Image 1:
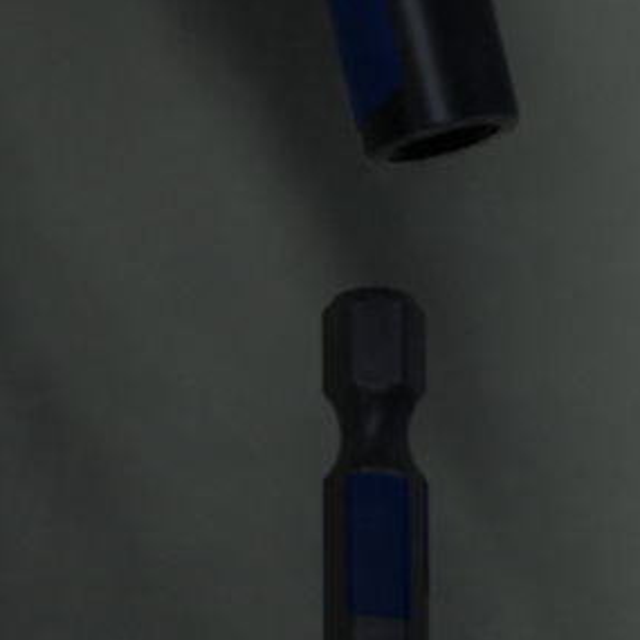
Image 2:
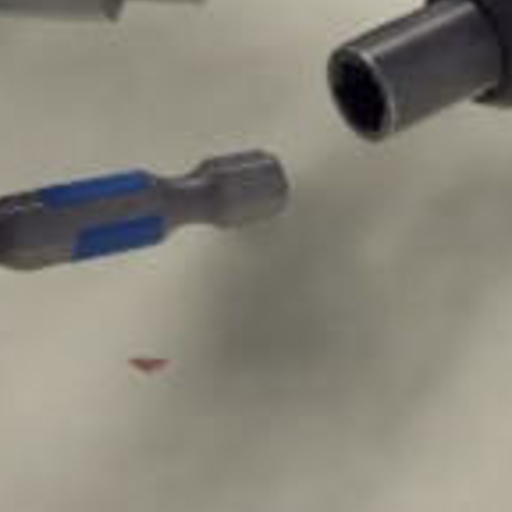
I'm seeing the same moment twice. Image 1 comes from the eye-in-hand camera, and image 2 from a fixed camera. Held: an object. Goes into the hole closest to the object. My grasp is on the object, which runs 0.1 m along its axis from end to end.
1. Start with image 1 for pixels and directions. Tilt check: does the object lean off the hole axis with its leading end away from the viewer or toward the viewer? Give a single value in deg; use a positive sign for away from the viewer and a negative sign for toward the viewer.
+12
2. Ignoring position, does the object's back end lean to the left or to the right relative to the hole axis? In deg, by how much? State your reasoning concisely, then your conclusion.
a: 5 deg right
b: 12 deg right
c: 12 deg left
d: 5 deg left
Leading end at (373, 297)
20 mm back along its center line: (375, 586)
If it were straight, that would be at (442, 579)
The difference has a component of 63.3 px to the left
At about 14.63 px/mm, that's 63.3 / 14.63 = 4.3 mm
Its back end leans asin(4.3 / 20) = 12° that way, so its leading end points to the right
Answer: c
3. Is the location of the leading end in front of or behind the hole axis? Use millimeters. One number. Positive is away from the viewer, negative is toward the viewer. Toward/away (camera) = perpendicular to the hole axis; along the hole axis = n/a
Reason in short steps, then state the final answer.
Image 1: leading end at (373, 297), hole at (442, 143)
Image 2: leading end at (279, 182), hole at (359, 96)
Let g be the gap along the axis, d the offset away from image 1's camera, and s the offset to the right in image 1
s ≈ -6.8 mm
In image 1 it looks 8.6 mm out along the axis: 0.98 g + 0.17 d + 0.01 s = 8.6
In image 2 it looks 4.1 mm across the axis (down is positive): 0.95 d + 0.32 s = 4.1
Solving: g = 7.7 mm, d = 6.6 mm
Answer: +6.6
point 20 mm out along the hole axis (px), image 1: (515, 449)
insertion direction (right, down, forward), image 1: [-0.24, -0.97, -0.06]
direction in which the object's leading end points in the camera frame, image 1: [0.00, -0.99, 0.11]
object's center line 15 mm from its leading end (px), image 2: (128, 211)
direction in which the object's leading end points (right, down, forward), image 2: [0.83, -0.25, 0.50]
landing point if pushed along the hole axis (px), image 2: (337, 152)
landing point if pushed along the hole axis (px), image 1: (346, 188)
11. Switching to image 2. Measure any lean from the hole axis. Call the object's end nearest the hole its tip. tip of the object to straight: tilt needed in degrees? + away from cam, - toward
+8°
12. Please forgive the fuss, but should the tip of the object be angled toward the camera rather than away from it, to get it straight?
No
